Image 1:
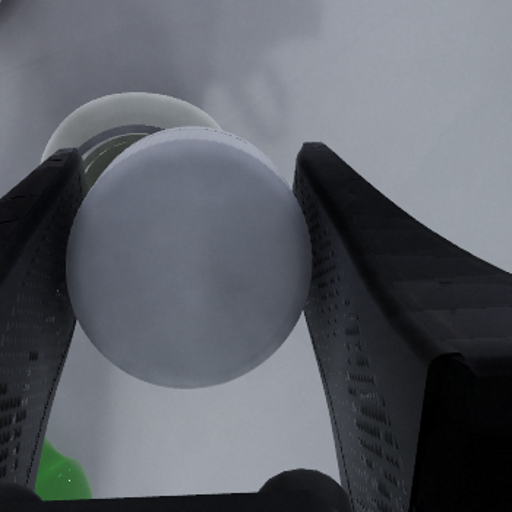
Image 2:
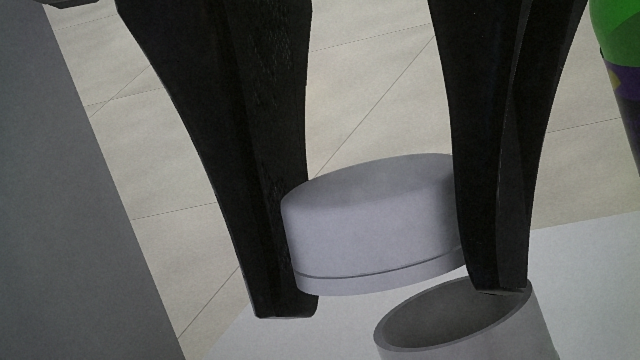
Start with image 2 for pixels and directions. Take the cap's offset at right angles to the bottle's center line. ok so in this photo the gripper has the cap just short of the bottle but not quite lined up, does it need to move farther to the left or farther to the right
farther to the right
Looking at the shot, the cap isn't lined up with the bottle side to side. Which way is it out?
Left
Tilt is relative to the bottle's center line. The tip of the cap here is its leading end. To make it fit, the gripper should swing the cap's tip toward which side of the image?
Right
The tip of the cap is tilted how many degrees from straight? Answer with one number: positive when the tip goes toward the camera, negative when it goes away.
+5°
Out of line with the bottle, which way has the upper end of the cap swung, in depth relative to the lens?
Away from the lens
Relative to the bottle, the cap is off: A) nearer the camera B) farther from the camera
B
